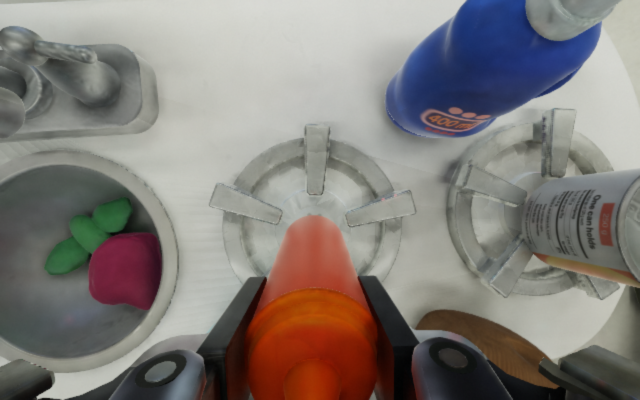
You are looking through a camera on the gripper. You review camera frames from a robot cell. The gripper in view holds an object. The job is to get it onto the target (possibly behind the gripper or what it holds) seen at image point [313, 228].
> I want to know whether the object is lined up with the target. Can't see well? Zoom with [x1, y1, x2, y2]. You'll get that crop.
[150, 90, 460, 400]
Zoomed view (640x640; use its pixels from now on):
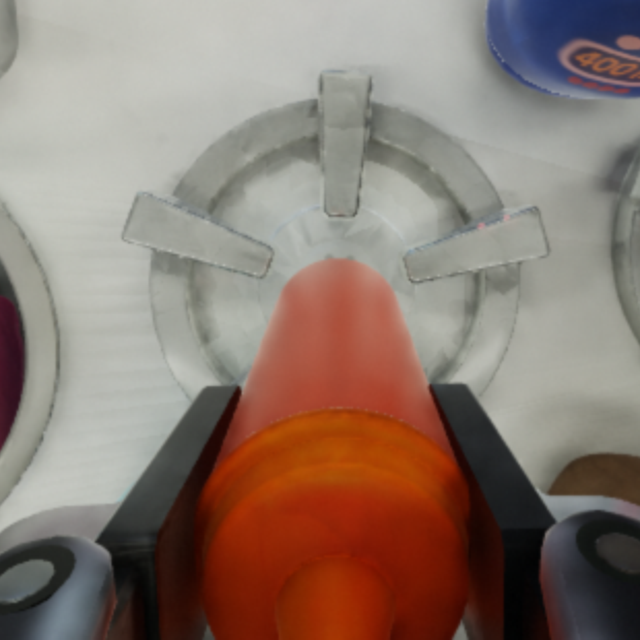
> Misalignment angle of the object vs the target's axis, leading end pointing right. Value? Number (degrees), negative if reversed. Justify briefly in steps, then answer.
Leading end at (337, 318)
50 mm back along its center line: (336, 402)
If it were straight, that would be at (340, 373)
The difference has a component of 3.5 px left
At about 5.35 px/mm, that's 3.5 / 5.35 = 0.7 mm
Its back end leans asin(0.7 / 50) = 1° that way, so its leading end points right
Answer: 1
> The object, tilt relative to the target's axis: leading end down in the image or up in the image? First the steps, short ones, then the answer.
Leading end at (337, 318)
50 mm back along its center line: (336, 402)
If it were straight, that would be at (340, 373)
The difference has a component of 29.6 px down in the image
At about 5.3 px/mm, that's 29.6 / 5.3 = 5.6 mm
Its back end leans asin(5.6 / 50) = 6° that way, so its leading end points up in the image
Answer: up
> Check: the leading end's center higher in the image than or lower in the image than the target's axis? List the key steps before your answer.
Leading end at (337, 318), target at (337, 285)
Gap along the axis ≈ 31.4 mm
Pushed straight on, it lands at (336, 300)
Its miss has a component of 14.5 px down in the image
Scale that way ≈ 2.88 px/mm
Offset = 14.5 / 2.88 = 5.0 mm
Answer: lower
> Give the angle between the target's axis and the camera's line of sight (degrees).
8 degrees
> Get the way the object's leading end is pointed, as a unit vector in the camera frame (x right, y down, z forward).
[-0.02, -0.13, 0.99]
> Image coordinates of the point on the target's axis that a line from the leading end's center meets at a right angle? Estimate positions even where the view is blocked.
(338, 300)
